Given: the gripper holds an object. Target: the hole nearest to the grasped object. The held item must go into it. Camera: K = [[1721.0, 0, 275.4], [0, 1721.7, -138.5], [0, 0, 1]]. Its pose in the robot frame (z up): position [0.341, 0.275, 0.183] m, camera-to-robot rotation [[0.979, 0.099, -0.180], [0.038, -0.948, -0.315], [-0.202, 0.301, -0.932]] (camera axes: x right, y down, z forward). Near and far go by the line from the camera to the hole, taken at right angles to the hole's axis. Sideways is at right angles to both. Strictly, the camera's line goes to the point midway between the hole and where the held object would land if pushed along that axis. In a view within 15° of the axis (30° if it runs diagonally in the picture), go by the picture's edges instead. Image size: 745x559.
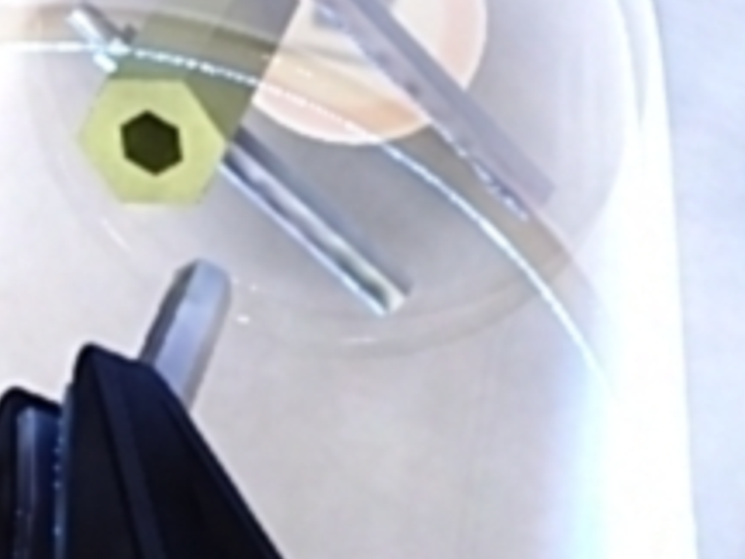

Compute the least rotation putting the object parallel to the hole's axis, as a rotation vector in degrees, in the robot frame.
[-1, -1, 0]
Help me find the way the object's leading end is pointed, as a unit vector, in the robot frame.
[-0.02, 0.02, -1.00]
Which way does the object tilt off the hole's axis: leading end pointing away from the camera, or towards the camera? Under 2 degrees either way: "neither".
neither
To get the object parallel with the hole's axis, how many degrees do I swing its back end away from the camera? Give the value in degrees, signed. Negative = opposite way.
-1
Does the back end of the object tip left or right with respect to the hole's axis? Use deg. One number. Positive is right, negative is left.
1
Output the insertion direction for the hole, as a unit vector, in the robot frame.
[0.00, 0.00, -1.00]
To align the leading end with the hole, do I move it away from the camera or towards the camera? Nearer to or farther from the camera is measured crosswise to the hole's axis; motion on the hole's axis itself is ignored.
Towards
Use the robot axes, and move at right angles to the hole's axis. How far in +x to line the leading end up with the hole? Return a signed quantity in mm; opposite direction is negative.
-8.0
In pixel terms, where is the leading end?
[204, 285]
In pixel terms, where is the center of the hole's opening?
[151, 143]
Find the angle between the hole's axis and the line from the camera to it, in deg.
31
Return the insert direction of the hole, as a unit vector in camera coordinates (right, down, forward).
[0.20, -0.30, 0.93]
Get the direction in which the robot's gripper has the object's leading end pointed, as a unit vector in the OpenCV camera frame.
[0.19, -0.32, 0.93]
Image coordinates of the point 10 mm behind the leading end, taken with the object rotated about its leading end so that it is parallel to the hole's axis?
[175, 349]
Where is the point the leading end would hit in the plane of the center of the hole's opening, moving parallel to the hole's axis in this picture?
[232, 224]
